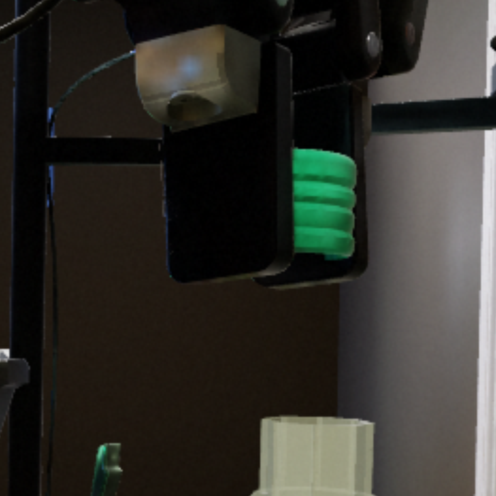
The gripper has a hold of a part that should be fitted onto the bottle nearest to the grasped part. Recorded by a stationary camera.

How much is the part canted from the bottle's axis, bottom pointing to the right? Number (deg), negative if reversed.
-0.5

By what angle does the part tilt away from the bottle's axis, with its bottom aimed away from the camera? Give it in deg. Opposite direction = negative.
0.2

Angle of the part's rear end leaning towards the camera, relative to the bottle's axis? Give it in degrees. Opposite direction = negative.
0.2

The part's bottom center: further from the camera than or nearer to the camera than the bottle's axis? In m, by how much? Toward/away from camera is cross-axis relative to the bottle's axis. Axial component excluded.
Can't tell exactly from this view: probably between 0.0180 m nearer and 0.0010 m further. A closer look or another angle would help.

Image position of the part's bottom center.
(281, 255)

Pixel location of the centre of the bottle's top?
(317, 420)

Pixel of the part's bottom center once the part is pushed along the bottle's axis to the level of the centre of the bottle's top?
(276, 420)
